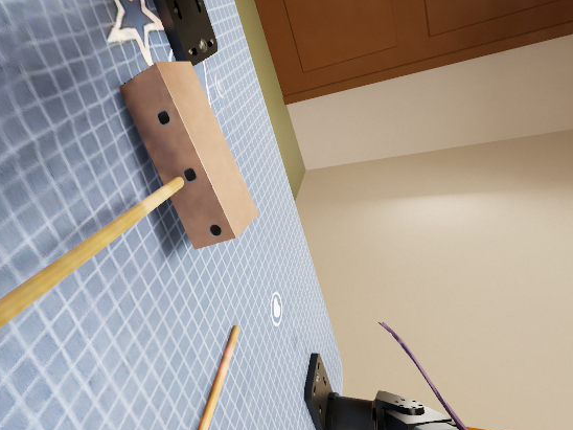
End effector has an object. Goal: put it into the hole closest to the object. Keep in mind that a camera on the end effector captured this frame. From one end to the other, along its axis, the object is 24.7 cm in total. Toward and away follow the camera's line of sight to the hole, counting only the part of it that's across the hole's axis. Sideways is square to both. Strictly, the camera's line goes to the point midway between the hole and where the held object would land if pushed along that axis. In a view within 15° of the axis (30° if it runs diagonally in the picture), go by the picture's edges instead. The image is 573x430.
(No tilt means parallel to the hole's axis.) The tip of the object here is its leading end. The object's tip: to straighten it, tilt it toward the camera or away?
Toward, by 10°.
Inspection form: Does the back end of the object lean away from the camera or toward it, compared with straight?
The back end leans 10° toward the camera.
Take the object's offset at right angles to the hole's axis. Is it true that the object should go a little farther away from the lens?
No
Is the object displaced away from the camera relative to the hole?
Yes
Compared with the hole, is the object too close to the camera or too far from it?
Too far
